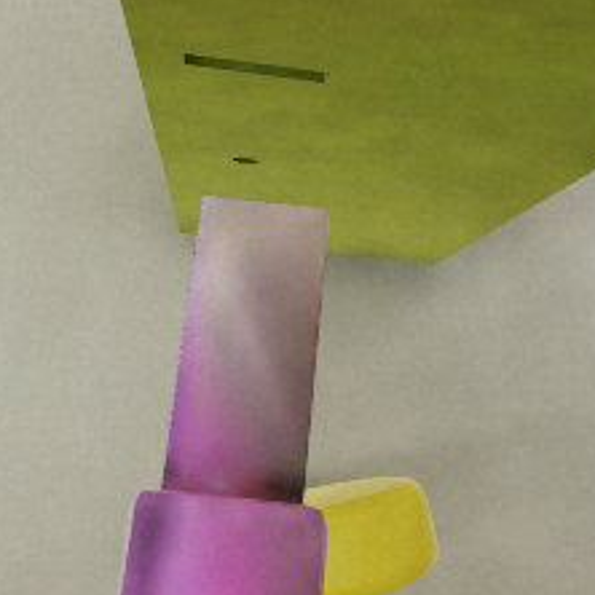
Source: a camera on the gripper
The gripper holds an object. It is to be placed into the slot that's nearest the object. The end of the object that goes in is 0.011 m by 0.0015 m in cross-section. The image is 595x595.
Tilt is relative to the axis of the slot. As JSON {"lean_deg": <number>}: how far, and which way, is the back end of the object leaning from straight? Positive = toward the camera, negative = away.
{"lean_deg": 21}
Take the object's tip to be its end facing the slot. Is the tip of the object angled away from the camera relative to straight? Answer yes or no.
yes
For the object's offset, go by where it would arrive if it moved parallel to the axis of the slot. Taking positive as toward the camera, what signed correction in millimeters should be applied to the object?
-2.9 mm
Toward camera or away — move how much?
2.9 mm away from the camera.
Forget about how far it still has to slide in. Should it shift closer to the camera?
No
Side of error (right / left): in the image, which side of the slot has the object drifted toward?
Right
